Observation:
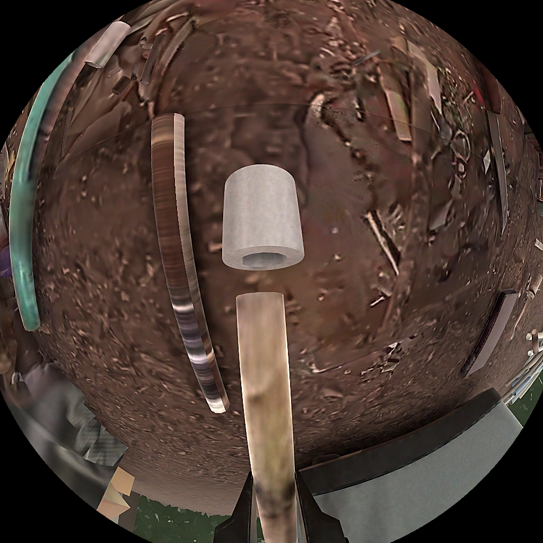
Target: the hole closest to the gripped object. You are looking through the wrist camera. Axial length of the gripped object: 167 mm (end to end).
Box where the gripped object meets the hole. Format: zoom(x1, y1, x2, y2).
zoom(120, 150, 400, 430)
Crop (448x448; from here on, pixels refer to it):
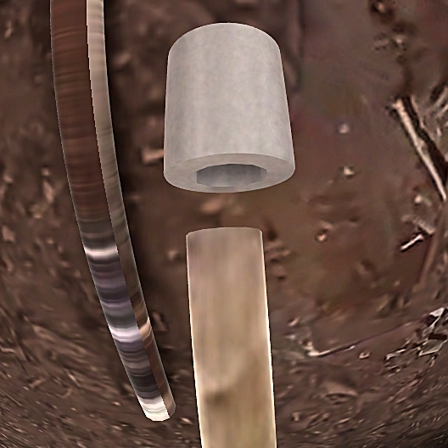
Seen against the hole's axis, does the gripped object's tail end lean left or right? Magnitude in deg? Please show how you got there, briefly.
Leading end at (224, 233)
30 mm back along its center line: (232, 356)
If it were straight, that would be at (231, 355)
The difference has a component of 0.9 px right
At about 4.2 px/mm, that's 0.9 / 4.2 = 0.2 mm
Its tail end leans asin(0.2 / 30) = 0° that way
Final answer: 0°
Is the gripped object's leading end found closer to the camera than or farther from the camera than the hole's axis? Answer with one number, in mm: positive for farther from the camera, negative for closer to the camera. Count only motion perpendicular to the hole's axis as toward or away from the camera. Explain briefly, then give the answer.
Leading end at (224, 233), hole at (229, 176)
Gap along the axis ≈ 14.3 mm
Pushed straight in, it lands at (221, 177)
Its miss has a component of 0.5 px farther from the camera
Scale that way ≈ 1.16 px/mm
Offset = 0.5 / 1.16 = 0.4 mm
Final answer: 0.4
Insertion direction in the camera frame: [-0.06, -0.97, 0.24]
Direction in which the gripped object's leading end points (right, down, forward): [-0.07, -0.96, 0.27]
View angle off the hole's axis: 73°
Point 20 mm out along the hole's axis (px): (234, 256)
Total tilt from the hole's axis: 2°
